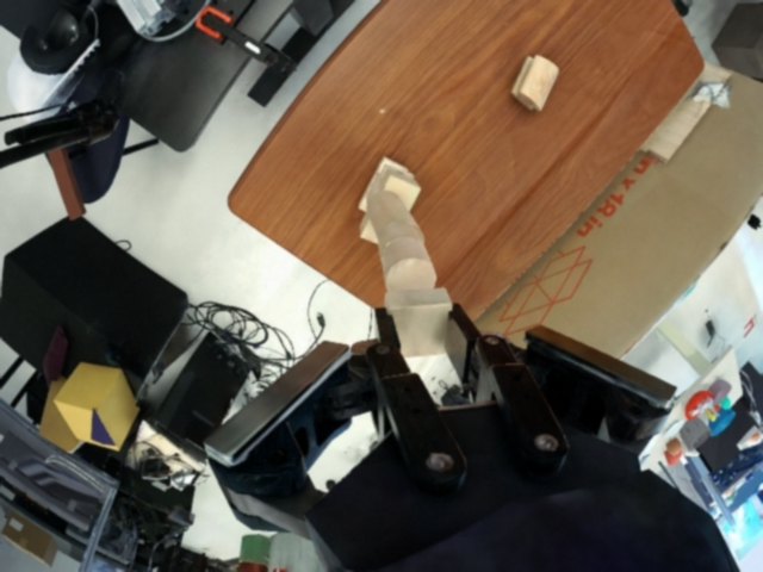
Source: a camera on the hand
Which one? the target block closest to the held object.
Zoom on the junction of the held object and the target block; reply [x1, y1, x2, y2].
[330, 190, 460, 320]
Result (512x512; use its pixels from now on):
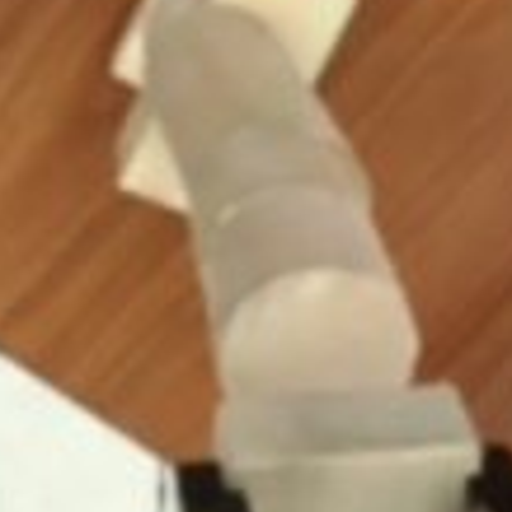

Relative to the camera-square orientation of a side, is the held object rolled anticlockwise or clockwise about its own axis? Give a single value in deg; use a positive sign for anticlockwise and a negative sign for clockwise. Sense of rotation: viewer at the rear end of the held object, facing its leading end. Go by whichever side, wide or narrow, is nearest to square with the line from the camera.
-14

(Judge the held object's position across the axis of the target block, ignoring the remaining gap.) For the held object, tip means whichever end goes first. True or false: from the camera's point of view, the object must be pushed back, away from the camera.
False

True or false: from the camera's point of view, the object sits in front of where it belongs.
False

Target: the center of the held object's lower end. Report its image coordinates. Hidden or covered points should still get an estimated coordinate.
(330,489)

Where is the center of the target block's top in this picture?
(317,358)

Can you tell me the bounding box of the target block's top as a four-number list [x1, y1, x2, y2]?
[217, 266, 417, 443]

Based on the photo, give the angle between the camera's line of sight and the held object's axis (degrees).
37°

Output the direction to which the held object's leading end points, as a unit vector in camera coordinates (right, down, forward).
[-0.09, -0.51, 0.86]

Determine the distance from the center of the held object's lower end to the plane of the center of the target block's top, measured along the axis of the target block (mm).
28.6 mm

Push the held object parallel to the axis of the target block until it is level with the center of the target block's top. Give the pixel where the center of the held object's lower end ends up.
(302,376)

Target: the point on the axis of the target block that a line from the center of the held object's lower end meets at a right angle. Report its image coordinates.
(349,469)
